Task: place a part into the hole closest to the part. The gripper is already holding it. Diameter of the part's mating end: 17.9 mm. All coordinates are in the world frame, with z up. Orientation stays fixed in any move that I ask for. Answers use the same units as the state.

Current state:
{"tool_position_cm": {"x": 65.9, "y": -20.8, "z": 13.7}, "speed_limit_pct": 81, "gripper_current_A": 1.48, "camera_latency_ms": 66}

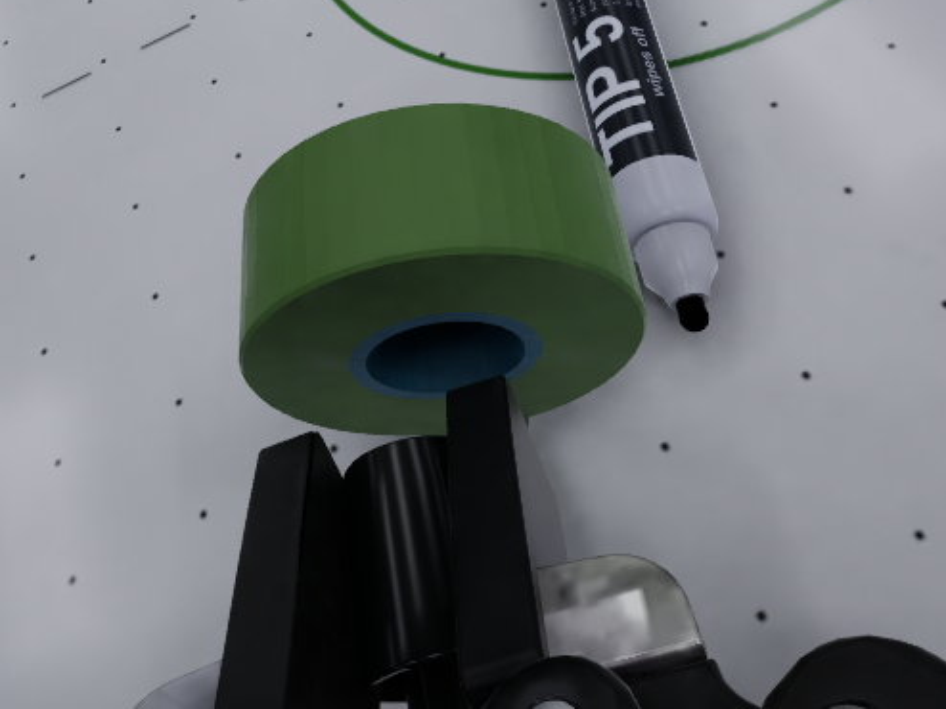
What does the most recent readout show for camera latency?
66 ms
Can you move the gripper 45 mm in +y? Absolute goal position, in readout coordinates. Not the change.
{"x": 65.9, "y": -16.3, "z": 13.7}
